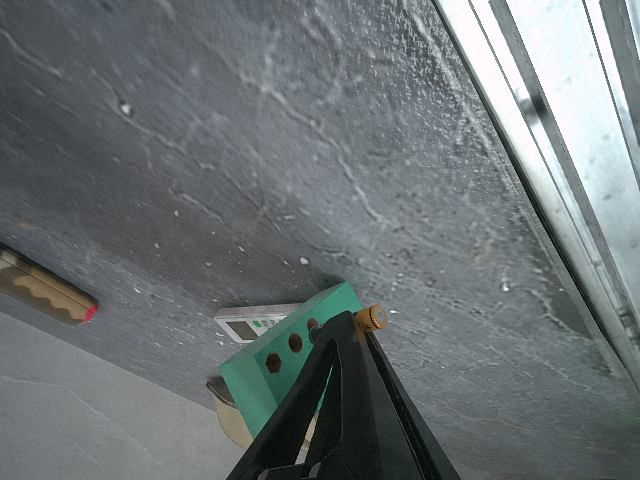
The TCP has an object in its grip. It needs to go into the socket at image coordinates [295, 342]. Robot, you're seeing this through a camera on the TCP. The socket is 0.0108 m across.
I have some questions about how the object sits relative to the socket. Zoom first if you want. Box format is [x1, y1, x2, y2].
[260, 290, 360, 390]
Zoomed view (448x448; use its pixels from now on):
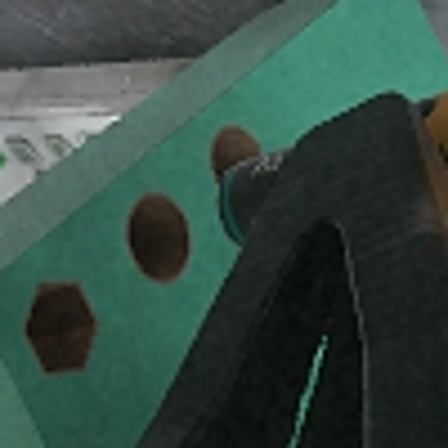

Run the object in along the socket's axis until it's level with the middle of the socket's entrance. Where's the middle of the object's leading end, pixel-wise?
(120, 246)

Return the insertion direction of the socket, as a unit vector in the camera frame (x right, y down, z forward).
[-0.72, 0.42, 0.55]

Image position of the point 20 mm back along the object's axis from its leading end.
(366, 170)

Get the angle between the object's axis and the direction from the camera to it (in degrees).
43

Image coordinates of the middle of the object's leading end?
(245, 208)

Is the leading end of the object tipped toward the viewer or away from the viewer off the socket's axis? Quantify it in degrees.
5° away

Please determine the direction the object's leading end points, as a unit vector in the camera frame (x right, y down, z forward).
[-0.67, 0.43, 0.61]

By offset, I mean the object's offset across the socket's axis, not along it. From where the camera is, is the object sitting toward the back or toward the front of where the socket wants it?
front

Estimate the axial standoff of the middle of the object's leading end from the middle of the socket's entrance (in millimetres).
23

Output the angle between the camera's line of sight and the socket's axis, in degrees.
44

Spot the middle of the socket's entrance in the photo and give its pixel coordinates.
(159, 237)

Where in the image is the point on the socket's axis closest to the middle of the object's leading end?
(283, 199)
